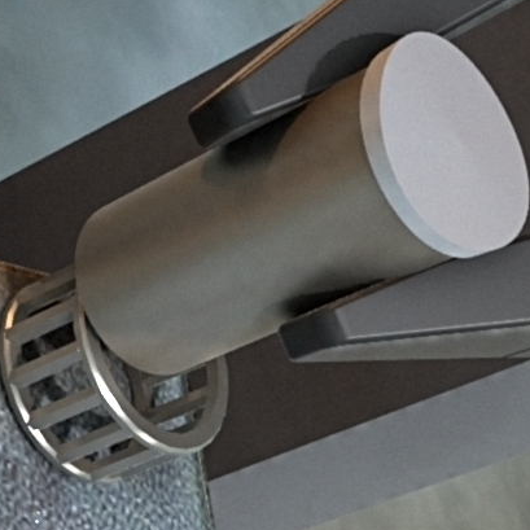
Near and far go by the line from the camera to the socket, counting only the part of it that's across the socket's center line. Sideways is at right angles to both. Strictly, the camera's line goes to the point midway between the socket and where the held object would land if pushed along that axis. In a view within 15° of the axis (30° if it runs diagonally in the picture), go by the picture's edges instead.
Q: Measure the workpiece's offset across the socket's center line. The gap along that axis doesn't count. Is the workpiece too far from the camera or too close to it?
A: Too close to the camera, by 1.1 mm.
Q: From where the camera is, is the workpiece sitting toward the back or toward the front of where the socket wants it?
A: front
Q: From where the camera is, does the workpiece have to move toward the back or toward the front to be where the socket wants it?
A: back
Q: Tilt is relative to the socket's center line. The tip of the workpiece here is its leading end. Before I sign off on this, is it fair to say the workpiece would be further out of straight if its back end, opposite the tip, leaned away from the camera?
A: No
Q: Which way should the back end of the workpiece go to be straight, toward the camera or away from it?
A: Away from the camera, by 8°.
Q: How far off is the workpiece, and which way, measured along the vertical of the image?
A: 6.5 mm toward the top
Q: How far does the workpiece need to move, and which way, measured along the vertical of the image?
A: 6.5 mm toward the bottom
